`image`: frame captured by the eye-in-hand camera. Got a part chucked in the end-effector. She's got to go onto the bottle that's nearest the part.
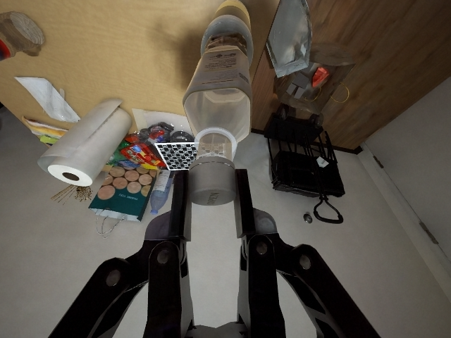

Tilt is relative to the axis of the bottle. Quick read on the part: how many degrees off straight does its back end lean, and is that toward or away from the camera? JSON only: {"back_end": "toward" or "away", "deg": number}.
{"back_end": "away", "deg": 5.3}
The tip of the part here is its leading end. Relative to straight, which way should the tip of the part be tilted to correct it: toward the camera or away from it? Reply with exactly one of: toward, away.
away
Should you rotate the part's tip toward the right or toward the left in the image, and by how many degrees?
Toward the right, 7.2°
